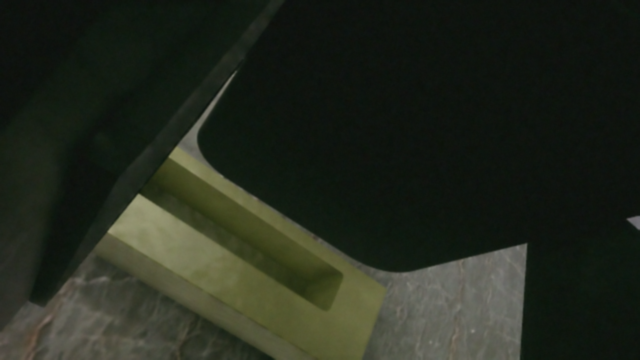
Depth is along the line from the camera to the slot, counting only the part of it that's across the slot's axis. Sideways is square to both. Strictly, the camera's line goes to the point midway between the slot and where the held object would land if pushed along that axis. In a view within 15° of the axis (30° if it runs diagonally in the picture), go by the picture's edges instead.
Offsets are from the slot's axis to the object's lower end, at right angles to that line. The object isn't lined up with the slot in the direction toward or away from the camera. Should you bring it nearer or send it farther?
Nearer

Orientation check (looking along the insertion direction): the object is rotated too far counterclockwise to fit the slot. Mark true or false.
True

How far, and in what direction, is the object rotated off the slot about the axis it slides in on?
2 degrees counterclockwise

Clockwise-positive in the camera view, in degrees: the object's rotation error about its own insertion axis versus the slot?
-2°
